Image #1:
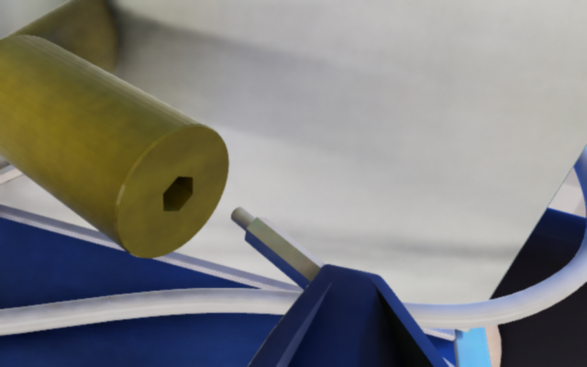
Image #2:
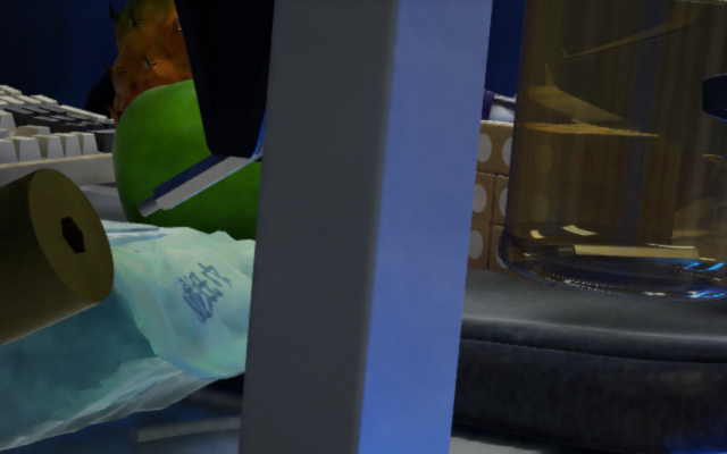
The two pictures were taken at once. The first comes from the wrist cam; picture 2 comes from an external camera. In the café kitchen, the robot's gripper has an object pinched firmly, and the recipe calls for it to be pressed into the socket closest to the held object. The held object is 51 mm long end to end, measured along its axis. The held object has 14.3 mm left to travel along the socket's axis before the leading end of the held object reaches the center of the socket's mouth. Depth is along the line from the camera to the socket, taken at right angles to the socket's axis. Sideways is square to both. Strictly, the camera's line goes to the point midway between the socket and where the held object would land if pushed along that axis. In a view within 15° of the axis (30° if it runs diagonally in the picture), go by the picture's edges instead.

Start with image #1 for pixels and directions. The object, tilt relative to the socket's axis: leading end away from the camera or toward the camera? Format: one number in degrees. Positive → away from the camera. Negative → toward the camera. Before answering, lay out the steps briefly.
If it were straight, the object would be seen about 60° from end-on
It's seen about 60° from end-on
Its tail end leans 60 - 60 = 0°
Answer: 0
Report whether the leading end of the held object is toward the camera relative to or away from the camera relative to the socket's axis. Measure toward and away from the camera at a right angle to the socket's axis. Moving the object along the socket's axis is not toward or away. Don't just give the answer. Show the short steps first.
Image #1: leading end at (236, 212), socket at (178, 194)
Image #2: leading end at (141, 210), socket at (72, 234)
Let g be the gap along the axis, d the offset away from image #1's camera, and s the offset downward in image #1
s ≈ -2.7 mm
In image #1 it looks 10.5 mm out along the axis: 0.8 g + 0.6 d + 0.01 s = 10.5
In image #2 it looks 14.1 mm out along the axis: 0.9 g - 0.36 d - 0.26 s = 14.1
Solving: g = 14.3 mm, d = -1.5 mm
Answer: toward
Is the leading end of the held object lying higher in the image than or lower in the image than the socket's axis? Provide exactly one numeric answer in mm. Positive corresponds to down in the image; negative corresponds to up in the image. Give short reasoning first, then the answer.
Leading end at (236, 212), socket at (178, 194)
Gap along the axis ≈ 14.3 mm
Pushed straight in, it lands at (181, 179)
Its miss has a component of 14.1 px up in the image
Scale that way ≈ 5.15 px/mm
Offset = 14.1 / 5.15 = 2.7 mm
Answer: -2.7
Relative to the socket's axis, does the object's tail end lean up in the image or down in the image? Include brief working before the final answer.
Leading end at (236, 212)
10 mm back along its center line: (274, 244)
If it were straight, that would be at (278, 238)
The difference has a component of 6.5 px down in the image
At about 5.78 px/mm, that's 6.5 / 5.78 = 1.1 mm
Its tail end leans asin(1.1 / 10) = 6° that way, so its leading end points up in the image
Answer: down
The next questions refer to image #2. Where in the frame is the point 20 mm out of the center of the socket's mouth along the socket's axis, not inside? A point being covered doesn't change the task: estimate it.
(157, 196)
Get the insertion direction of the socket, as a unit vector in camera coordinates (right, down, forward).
[-0.88, 0.38, 0.29]
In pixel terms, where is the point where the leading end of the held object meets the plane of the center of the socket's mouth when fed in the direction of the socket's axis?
(81, 237)
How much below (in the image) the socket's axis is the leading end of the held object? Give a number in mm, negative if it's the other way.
1.3
